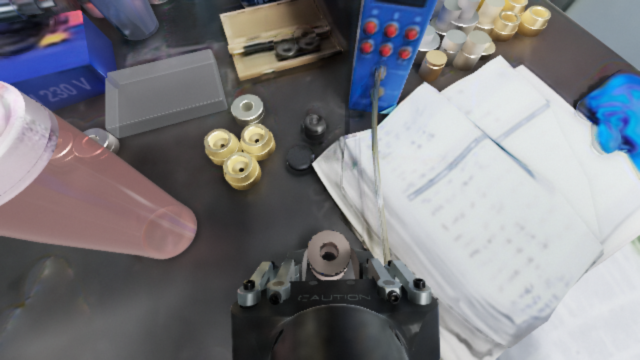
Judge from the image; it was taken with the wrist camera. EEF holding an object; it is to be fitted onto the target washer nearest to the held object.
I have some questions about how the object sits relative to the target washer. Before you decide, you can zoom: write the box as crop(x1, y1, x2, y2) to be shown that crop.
crop(280, 230, 380, 330)
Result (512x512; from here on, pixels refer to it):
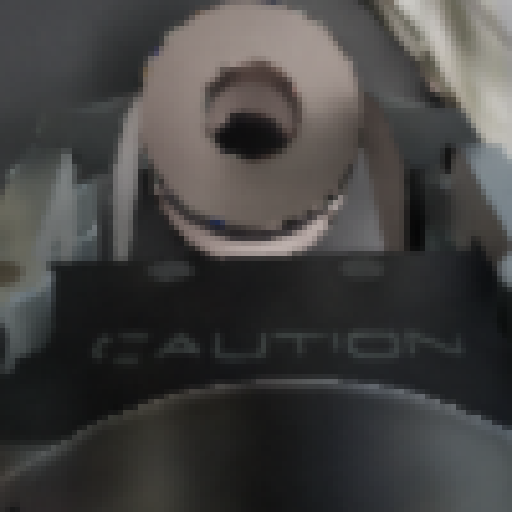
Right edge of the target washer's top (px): (351, 156)

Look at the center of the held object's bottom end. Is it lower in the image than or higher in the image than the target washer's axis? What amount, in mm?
Higher, 3 mm

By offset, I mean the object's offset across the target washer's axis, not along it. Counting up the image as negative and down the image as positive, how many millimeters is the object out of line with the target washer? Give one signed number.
-3 mm
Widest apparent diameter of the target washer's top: 214 px
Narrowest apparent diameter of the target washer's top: 200 px

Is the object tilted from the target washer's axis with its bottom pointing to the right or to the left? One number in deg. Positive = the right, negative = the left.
1

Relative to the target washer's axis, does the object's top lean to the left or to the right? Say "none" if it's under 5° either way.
none
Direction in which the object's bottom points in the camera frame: [0.02, 0.49, 0.87]
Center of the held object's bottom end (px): (250, 126)

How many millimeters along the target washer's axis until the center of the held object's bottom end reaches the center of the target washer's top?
Unclear from nearly end-on: probably 17 to 44 mm. A side view would settle it.
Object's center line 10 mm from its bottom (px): (250, 114)
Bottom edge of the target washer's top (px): (250, 267)
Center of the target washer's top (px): (248, 156)
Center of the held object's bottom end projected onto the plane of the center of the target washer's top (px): (247, 140)
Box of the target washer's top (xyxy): [147, 53, 350, 266]
